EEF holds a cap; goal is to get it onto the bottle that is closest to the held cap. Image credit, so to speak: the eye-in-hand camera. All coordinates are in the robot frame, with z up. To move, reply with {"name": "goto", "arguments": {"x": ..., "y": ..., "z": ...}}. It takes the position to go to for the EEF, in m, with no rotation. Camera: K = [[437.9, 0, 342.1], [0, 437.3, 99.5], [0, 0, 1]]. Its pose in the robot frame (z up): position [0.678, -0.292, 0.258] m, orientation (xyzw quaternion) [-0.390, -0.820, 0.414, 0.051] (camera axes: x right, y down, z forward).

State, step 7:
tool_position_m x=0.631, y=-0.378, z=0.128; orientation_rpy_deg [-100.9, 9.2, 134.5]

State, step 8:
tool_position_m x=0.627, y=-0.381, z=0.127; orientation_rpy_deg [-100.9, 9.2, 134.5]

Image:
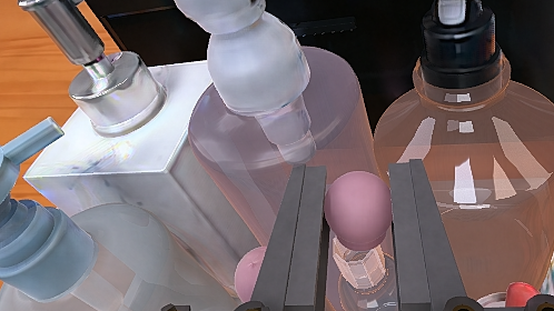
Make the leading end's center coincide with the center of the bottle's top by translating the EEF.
{"name": "goto", "arguments": {"x": 0.630, "y": -0.384, "z": 0.118}}
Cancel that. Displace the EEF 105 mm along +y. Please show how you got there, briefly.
Now at x=0.627, y=-0.381, z=0.127
Move by x=0.000, y=0.105, z=0.000
x: 0.627 + 0.000 = 0.627
y: -0.381 + 0.105 = -0.276
z: 0.127 + 0.000 = 0.127
Final answer: {"name": "goto", "arguments": {"x": 0.627, "y": -0.276, "z": 0.127}}
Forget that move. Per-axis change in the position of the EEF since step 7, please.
x=-0.004, y=-0.003, z=-0.001
